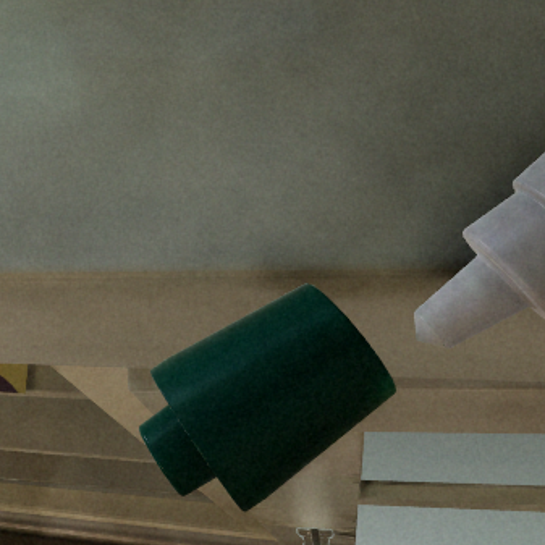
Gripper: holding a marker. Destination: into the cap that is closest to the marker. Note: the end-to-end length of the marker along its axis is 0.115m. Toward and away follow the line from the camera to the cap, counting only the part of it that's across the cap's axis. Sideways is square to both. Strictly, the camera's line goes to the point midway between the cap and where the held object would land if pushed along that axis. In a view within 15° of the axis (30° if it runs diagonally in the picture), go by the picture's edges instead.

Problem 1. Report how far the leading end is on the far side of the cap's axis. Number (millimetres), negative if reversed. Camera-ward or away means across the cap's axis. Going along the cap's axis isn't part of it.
-2.7
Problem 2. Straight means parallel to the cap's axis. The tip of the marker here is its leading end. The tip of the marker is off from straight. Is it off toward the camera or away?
away
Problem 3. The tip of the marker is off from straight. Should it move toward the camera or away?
toward
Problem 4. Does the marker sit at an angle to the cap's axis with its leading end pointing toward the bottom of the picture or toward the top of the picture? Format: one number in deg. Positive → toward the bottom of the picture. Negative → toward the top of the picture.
1
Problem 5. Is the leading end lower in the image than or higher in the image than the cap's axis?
lower
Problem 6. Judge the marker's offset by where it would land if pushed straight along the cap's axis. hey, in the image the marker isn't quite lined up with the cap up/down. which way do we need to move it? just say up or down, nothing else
up
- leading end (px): (416, 340)
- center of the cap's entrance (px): (349, 335)
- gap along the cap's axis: 5.2 mm
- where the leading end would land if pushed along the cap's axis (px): (378, 364)
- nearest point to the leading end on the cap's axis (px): (385, 311)
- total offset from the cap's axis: 5.0 mm
